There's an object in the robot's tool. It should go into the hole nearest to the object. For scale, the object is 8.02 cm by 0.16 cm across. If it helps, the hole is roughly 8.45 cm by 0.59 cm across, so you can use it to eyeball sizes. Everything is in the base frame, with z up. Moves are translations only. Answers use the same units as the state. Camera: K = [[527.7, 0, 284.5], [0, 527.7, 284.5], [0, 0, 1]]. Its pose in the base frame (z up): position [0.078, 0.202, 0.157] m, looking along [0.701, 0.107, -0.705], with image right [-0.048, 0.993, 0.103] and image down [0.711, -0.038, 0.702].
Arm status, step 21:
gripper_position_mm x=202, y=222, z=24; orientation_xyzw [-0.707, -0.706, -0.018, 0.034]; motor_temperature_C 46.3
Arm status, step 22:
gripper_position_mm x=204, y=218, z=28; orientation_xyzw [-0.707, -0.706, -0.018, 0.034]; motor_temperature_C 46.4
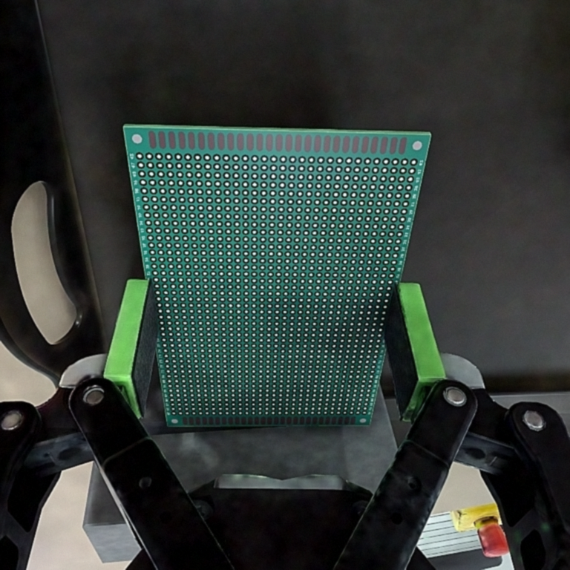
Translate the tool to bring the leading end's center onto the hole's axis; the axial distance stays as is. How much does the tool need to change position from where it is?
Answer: x=0, y=-9, z=-3

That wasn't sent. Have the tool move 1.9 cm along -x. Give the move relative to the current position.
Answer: x=-19, y=0, z=0
